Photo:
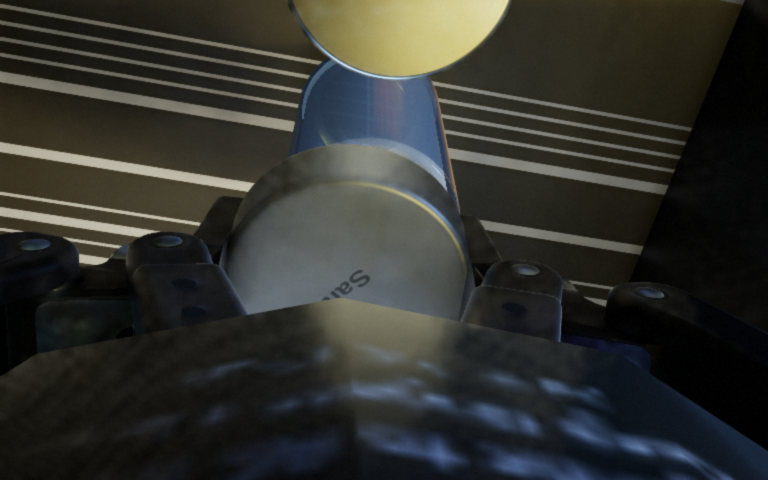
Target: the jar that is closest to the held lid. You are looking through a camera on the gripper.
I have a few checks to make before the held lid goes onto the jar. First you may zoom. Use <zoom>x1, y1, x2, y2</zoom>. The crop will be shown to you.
<zoom>60, 0, 530, 470</zoom>
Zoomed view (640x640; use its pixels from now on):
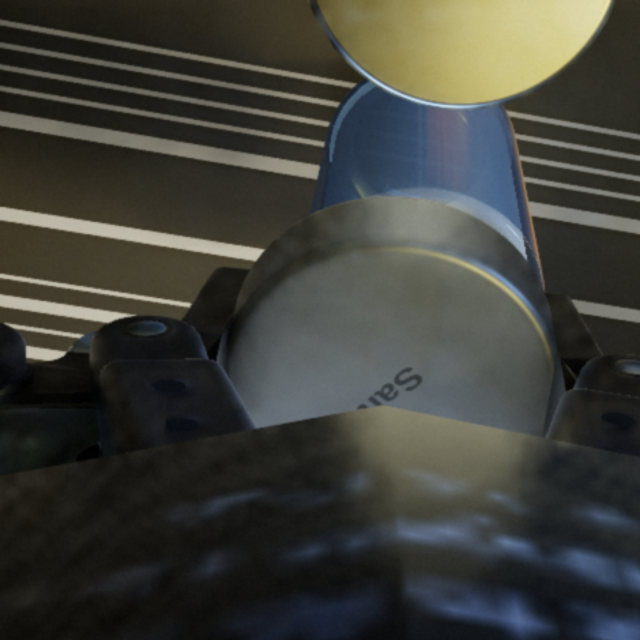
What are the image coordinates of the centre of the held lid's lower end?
(393, 338)
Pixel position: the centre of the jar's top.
(420, 309)
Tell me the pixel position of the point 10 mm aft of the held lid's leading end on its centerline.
(391, 379)
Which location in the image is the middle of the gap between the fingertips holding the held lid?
(391, 336)
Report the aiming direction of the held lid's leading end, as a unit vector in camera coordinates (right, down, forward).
[-0.01, -0.53, 0.85]
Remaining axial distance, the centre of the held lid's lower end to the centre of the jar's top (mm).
33 mm
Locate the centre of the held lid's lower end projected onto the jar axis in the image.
(419, 421)
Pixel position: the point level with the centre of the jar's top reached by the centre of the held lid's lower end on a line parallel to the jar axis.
(398, 235)
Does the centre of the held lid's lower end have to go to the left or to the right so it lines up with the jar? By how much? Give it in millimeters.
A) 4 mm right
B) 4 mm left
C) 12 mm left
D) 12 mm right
A
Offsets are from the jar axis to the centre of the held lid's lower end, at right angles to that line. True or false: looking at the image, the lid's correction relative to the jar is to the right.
True
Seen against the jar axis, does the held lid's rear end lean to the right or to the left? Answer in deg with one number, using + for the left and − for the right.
0.3
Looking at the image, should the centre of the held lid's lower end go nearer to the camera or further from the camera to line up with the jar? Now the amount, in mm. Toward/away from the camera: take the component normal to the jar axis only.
14 mm further
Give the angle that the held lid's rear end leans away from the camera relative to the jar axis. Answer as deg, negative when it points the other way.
1.5
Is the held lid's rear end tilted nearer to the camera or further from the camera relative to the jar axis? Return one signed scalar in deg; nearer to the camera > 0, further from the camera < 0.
-1.5
